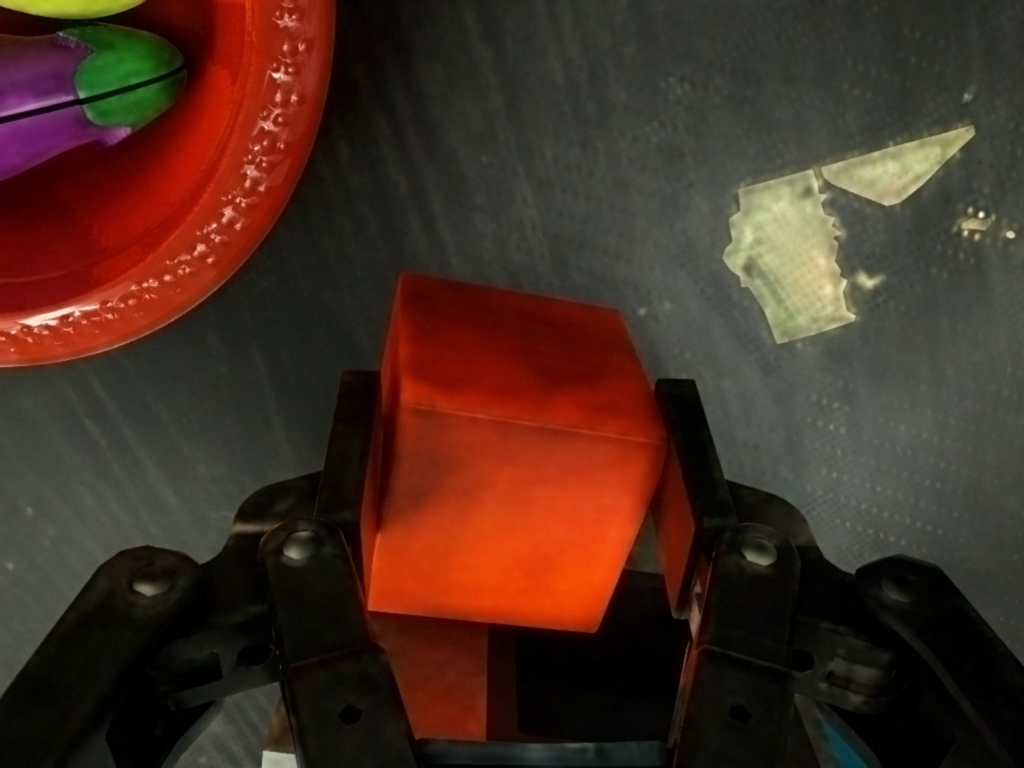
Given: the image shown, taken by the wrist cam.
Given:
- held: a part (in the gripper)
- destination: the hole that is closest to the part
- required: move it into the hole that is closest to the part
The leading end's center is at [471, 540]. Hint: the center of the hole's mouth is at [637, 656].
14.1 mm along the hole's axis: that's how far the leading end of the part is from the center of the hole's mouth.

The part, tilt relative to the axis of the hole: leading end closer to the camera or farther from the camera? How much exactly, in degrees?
7° farther
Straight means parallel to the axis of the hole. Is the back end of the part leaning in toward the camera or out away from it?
toward
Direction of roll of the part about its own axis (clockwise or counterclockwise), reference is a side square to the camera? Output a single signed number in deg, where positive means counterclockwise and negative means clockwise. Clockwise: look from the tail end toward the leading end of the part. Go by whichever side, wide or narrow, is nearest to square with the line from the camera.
15
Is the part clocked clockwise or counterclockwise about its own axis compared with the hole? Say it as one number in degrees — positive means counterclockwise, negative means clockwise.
7
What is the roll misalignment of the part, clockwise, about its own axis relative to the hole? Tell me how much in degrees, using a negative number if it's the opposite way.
-7
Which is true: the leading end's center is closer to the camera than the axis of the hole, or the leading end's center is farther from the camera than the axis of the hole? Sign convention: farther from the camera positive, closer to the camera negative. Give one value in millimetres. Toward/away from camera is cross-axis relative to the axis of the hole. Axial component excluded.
6.0
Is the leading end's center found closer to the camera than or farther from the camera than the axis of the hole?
farther
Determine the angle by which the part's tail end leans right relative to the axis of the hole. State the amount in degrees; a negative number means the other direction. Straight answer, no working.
6
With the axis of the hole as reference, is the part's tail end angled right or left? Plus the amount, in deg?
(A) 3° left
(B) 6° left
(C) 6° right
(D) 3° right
C
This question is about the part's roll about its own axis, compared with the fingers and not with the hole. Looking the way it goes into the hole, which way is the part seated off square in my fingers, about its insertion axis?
Counterclockwise
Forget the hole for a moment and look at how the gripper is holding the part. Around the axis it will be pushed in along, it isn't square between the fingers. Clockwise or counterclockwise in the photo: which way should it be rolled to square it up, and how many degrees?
clockwise, 4 degrees
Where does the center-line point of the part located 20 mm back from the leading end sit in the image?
[494, 465]
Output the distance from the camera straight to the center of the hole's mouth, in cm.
20.0 cm
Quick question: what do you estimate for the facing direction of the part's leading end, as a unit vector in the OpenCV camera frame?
[-0.25, 0.83, 0.51]
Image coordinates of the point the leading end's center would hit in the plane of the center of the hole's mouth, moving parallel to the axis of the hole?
[462, 595]
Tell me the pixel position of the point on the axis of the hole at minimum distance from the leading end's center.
[652, 600]
